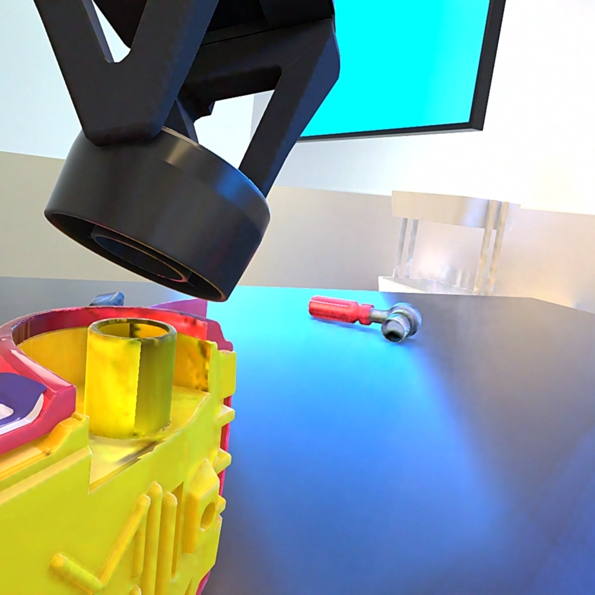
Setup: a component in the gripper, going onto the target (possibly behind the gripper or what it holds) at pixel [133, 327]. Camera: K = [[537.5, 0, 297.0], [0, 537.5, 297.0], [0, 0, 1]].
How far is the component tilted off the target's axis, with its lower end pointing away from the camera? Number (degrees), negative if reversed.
-18
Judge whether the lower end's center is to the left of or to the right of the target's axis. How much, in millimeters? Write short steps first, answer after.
Lower end at (138,261), target at (133,327)
Gap along the axis ≈ 16.0 mm
Pushed straight on, it lands at (134,328)
Its miss has a component of 0.8 px to the right
Scale that way ≈ 4.44 px/mm
Offset = 0.8 / 4.44 = 0.2 mm
Answer: 0.2 mm right
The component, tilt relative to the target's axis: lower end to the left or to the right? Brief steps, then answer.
Lower end at (138,261)
20 mm back along its center line: (176,186)
If it were straight, that would be at (144,172)
The difference has a component of 33.5 px to the right
At about 4.51 px/mm, that's 33.5 / 4.51 = 7.4 mm
Its rear end leans asin(7.4 / 20) = 22° that way, so its lower end points to the left
Answer: Left
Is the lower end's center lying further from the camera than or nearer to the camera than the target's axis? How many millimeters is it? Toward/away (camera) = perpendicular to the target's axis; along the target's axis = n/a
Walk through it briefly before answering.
Lower end at (138,261), target at (133,327)
Gap along the axis ≈ 16.0 mm
Pushed straight on, it lands at (134,328)
Its miss has a component of 0.9 px nearer to the camera
Scale that way ≈ 1.13 px/mm
Offset = 0.9 / 1.13 = 0.8 mm
Answer: 0.8 mm nearer
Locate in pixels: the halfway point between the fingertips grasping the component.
(178,200)
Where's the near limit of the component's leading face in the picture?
(153,248)
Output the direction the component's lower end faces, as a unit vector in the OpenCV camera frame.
[-0.38, 0.90, -0.22]
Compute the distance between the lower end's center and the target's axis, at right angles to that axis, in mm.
0.8
